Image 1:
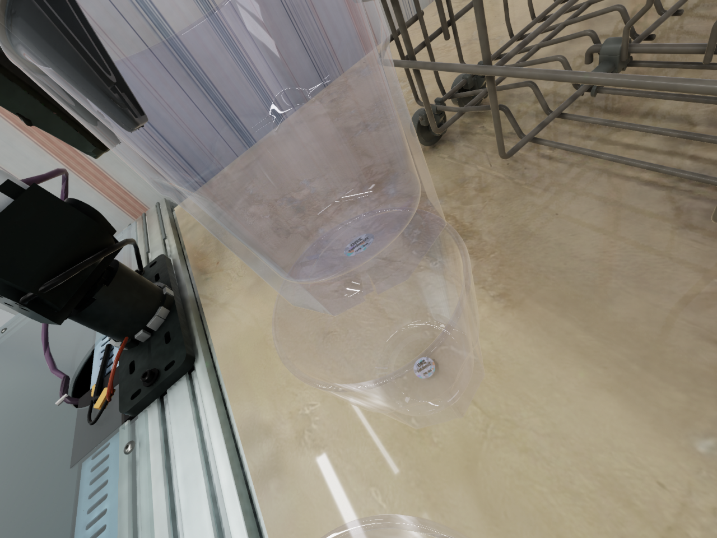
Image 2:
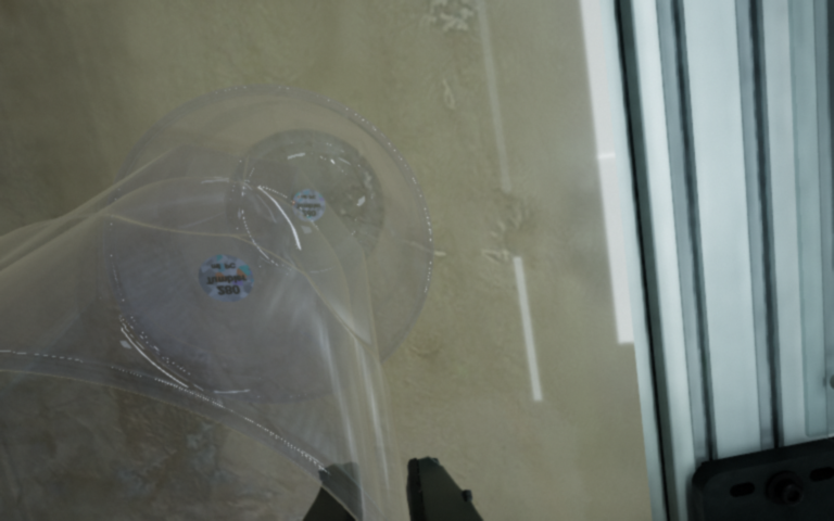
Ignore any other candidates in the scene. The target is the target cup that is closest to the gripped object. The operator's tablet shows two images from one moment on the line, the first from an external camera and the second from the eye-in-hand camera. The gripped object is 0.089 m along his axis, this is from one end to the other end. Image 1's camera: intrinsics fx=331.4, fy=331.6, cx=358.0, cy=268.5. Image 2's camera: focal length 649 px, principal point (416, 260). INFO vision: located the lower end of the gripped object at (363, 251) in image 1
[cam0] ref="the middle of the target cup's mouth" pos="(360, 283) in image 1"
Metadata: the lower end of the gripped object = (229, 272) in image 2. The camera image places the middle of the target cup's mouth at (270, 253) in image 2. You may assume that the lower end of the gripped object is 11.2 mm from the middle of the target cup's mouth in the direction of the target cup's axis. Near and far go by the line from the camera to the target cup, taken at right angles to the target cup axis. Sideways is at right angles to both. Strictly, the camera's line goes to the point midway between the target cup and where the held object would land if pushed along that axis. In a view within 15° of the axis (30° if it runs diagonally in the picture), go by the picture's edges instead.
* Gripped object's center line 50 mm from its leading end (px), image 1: (279, 125)
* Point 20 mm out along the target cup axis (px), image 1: (335, 251)
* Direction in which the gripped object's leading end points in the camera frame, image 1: [0.50, 0.72, 0.48]
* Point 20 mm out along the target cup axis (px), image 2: (255, 272)
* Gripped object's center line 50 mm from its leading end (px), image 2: (165, 415)
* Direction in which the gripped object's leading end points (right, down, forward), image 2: [-0.04, -0.46, 0.89]
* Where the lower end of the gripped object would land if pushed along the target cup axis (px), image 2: (239, 261)
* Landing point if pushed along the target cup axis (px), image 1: (374, 268)
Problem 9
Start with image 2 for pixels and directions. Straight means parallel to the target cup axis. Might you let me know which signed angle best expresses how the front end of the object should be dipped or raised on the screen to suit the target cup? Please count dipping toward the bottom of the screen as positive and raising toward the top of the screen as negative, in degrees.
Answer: +15°
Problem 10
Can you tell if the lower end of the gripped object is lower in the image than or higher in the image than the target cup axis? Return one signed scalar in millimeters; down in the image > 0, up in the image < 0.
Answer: +2.0
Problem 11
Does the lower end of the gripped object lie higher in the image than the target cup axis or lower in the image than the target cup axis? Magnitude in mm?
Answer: Lower, 2.0 mm
